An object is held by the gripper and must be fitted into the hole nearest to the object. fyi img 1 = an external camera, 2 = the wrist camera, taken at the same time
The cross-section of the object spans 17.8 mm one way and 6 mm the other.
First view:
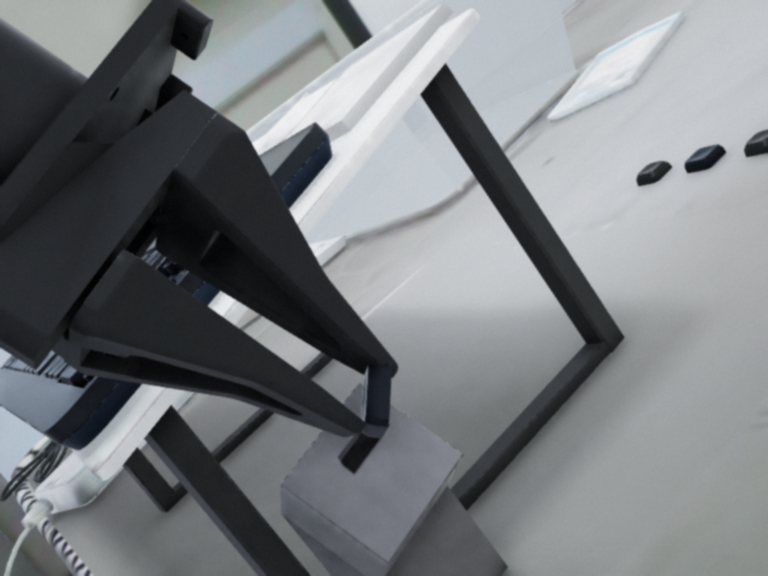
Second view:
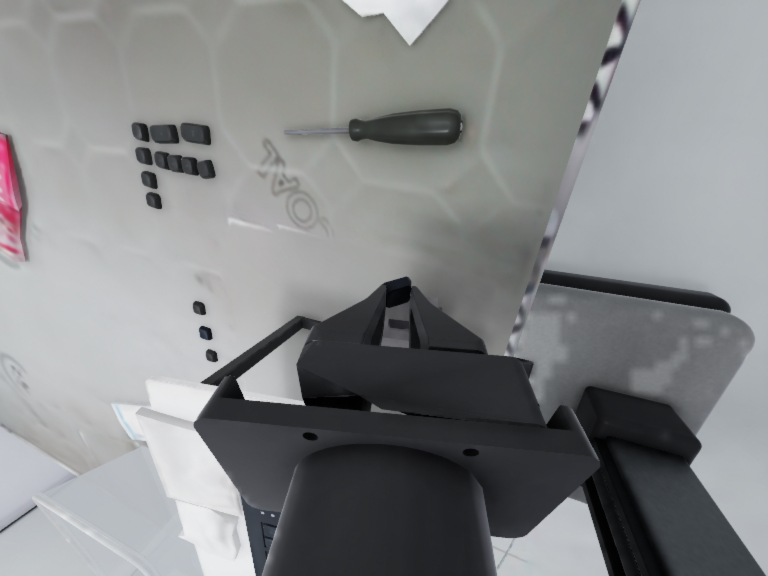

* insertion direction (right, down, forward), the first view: [-0.08, 0.44, 0.89]
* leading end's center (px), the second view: [396, 303]
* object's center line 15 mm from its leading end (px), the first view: [377, 394]
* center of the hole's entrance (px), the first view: [363, 442]
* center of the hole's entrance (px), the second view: [400, 324]
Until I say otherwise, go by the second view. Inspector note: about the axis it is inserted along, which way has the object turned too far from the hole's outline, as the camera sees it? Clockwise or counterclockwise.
counterclockwise
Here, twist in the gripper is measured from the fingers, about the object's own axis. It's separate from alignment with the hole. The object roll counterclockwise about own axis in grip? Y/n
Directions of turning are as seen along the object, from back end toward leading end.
yes
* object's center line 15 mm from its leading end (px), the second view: [397, 287]
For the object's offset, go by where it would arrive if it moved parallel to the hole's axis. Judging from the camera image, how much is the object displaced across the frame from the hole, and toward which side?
2 mm toward the left
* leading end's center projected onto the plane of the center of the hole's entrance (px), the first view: [365, 437]
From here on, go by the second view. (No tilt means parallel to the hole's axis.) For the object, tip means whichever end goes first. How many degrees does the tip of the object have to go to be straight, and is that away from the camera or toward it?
4°, away from the camera
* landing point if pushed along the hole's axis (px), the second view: [398, 324]
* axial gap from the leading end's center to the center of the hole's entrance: 0.027 m
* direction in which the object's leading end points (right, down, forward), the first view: [-0.11, 0.34, 0.93]
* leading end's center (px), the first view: [371, 407]
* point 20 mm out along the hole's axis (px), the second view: [399, 308]
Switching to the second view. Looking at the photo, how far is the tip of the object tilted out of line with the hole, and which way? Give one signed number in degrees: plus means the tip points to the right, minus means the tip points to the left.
-5°
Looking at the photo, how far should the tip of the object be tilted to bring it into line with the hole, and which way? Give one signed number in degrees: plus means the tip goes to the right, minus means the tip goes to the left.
5°
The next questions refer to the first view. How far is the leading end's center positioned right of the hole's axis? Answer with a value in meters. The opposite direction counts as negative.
0.000
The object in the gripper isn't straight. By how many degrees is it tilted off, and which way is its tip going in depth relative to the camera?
6°, tip away from the camera
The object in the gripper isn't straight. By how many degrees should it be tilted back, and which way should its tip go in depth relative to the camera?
6°, tip toward the camera
